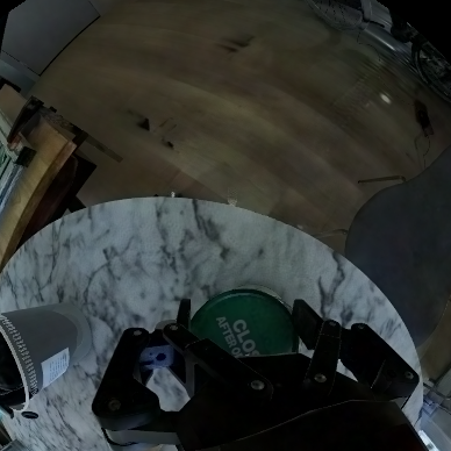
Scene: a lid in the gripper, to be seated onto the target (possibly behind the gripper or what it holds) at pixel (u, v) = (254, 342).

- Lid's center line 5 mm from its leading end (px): [243, 348]
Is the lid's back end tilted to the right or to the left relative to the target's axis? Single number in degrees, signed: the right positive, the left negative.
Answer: 12
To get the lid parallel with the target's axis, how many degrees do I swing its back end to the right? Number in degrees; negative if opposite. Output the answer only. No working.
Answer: -12
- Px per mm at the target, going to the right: 1.2
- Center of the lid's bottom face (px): [242, 347]
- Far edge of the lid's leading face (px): [245, 399]
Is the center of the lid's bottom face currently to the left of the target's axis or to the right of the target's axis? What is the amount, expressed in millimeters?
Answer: 10.3 mm left
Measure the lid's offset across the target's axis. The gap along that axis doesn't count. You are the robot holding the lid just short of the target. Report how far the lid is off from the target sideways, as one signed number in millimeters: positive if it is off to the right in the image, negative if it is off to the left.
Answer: -10.3 mm
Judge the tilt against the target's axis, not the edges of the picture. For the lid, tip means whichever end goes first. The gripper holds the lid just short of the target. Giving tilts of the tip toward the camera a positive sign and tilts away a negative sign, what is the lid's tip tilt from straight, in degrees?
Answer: -9°
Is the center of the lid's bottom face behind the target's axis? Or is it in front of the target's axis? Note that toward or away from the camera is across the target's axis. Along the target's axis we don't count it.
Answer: In front
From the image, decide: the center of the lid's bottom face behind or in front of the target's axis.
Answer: In front
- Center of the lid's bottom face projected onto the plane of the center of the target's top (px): [242, 336]
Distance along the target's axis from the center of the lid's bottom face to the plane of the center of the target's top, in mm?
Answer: Unclear at this size: roughly 20 to 41 mm. A closer look would help.
